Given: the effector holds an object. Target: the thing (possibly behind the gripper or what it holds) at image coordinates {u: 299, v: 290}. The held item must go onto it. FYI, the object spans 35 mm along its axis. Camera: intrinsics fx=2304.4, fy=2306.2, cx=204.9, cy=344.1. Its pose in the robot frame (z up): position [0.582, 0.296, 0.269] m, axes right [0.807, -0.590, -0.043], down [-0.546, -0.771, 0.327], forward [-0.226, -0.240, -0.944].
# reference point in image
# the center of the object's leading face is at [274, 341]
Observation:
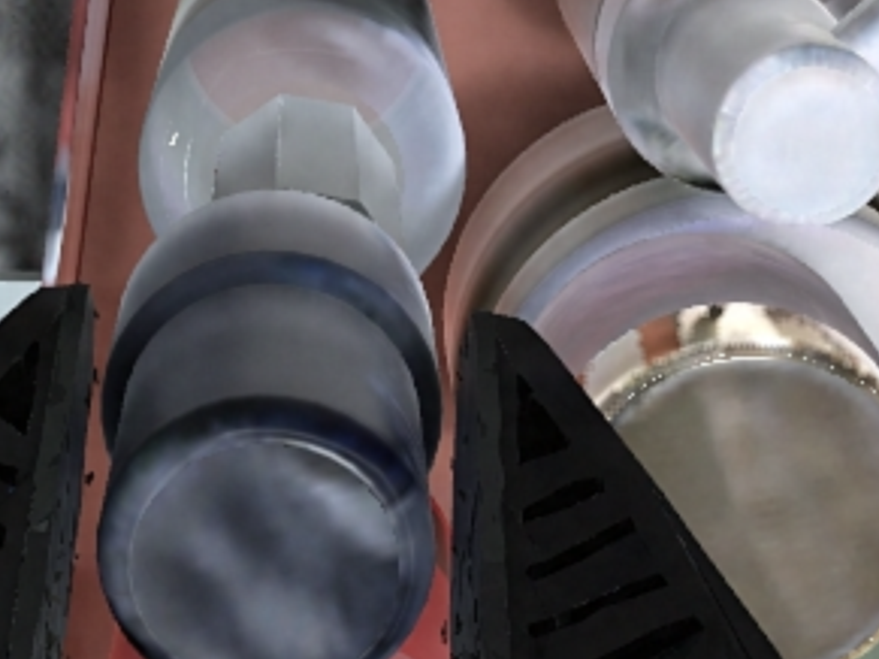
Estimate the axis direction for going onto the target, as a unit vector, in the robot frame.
[0.00, 0.00, -1.00]

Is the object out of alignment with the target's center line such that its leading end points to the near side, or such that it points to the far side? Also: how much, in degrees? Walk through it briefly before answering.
Leading end at [274, 341]
30 mm back along its center line: [266, 527]
If it were straight, that would be at [265, 522]
The difference has a component of 5.0 px to the far side
At about 16.99 px/mm, that's 5.0 / 16.99 = 0.3 mm
Its rear end leans asin(0.3 / 30) = 1° that way, so its leading end points to the near side
Final answer: 1° to the near side

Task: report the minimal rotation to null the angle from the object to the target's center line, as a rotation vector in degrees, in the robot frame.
[-1, 0, 0]

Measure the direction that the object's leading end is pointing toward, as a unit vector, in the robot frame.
[0.00, 0.01, -1.00]

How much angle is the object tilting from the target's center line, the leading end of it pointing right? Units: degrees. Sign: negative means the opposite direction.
0

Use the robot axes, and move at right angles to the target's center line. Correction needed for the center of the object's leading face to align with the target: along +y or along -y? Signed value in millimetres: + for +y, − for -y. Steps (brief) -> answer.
Move right ≈ 1.7 mm, along [0.80, -0.60, 0.00]
Move to the far side ≈ 2.8 mm, along [-0.60, -0.80, 0.00]
y: 1.7 × -0.6 + 2.8 × -0.8 = -3.3 mm
Final answer: -3.3

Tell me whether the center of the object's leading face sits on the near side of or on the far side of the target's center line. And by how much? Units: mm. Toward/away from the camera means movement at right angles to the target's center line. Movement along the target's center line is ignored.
2.8 mm to the near side

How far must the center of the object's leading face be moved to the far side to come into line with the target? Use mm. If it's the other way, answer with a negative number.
2.8

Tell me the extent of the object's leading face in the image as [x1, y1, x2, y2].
[117, 190, 431, 485]

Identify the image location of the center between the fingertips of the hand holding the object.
[279, 317]

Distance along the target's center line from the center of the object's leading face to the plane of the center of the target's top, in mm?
19.9 mm

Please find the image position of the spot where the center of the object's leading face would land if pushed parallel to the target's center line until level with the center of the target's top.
[278, 254]
